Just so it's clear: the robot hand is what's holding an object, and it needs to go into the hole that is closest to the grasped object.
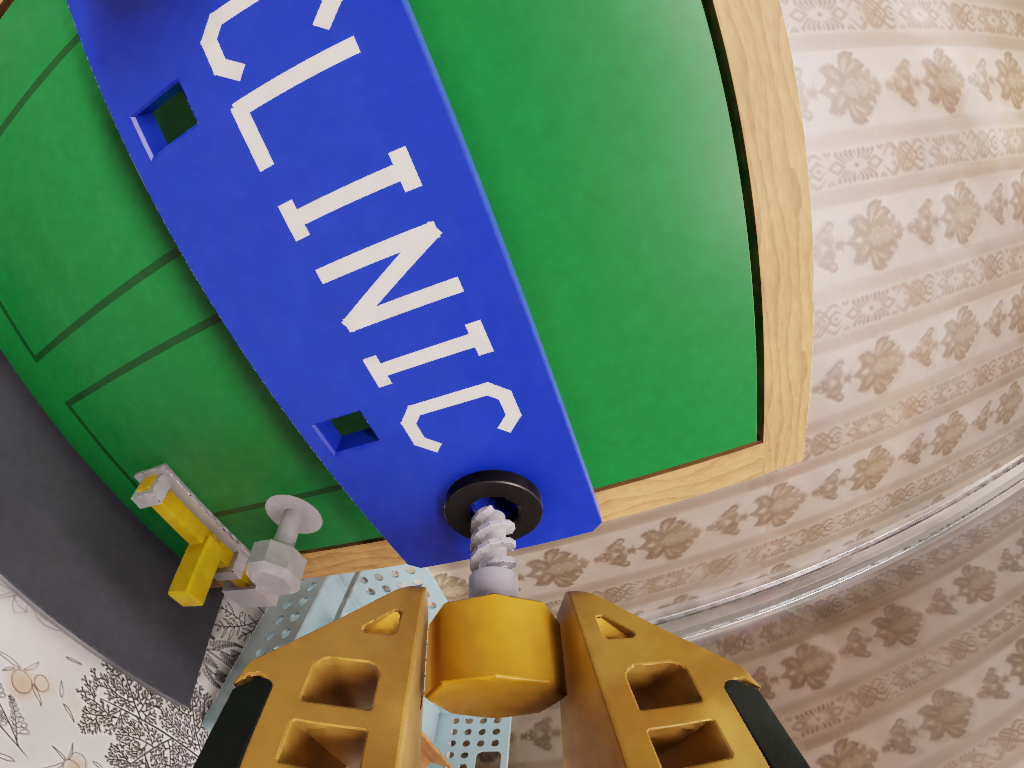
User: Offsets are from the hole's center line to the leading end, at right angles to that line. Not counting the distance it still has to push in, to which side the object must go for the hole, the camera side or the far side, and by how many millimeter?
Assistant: To the far side, 2.7 mm.

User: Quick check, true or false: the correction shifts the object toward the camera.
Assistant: False
